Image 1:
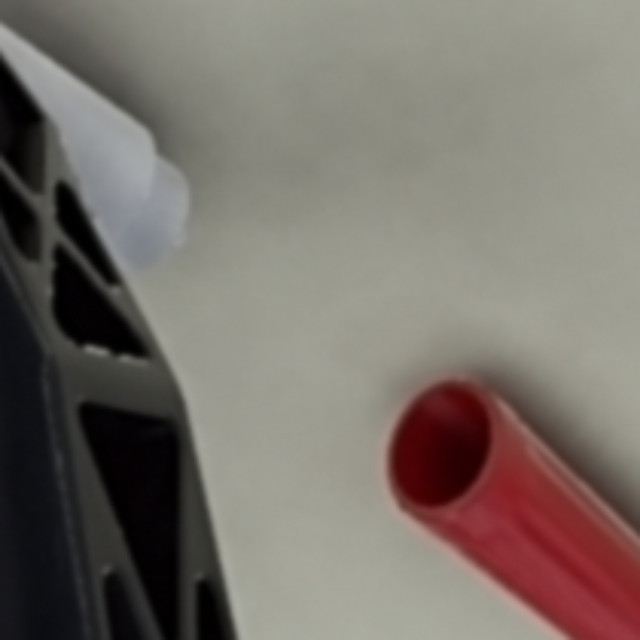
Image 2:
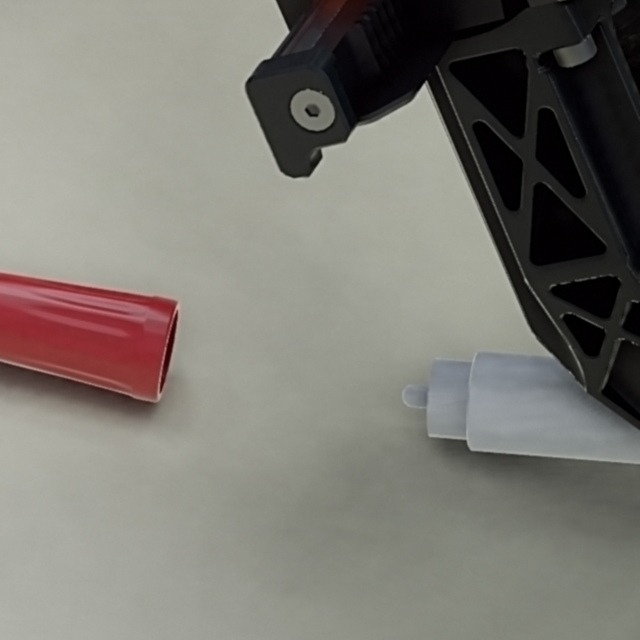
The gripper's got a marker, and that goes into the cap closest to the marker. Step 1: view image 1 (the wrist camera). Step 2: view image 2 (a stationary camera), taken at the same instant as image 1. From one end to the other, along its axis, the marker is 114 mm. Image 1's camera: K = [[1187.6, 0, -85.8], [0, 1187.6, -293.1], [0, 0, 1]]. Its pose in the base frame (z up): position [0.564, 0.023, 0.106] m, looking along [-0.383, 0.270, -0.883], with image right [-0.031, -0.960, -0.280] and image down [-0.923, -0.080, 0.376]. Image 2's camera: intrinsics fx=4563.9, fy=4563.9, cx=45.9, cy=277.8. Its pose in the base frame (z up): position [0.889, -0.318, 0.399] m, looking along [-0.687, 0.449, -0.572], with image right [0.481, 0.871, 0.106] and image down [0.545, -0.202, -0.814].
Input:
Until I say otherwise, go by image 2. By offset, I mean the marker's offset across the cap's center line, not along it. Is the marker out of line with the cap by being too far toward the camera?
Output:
No

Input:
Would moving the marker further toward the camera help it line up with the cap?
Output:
Yes

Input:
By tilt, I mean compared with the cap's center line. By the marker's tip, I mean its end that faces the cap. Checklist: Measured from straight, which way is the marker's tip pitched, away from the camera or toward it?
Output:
The tip is pitched 6° away from the camera.

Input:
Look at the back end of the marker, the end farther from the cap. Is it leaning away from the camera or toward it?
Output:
Toward it

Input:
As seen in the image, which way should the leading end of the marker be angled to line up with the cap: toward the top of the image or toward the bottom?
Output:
top
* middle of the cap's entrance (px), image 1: [441, 446]
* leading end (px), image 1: [180, 239]
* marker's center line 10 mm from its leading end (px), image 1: [111, 191]
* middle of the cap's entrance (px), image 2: [168, 351]
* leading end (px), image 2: [402, 395]
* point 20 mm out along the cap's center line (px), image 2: [301, 379]
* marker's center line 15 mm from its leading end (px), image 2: [504, 402]
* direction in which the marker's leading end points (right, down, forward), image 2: [-0.97, -0.07, 0.22]
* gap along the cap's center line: 35 mm
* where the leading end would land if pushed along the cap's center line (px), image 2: [171, 346]
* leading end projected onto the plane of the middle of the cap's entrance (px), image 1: [416, 446]

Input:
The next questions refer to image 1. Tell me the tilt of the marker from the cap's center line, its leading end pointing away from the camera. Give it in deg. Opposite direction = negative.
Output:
8

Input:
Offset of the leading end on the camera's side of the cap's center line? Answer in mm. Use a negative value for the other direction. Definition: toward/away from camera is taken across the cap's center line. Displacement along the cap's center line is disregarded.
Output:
-3

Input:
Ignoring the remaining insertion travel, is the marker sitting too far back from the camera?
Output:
Yes.
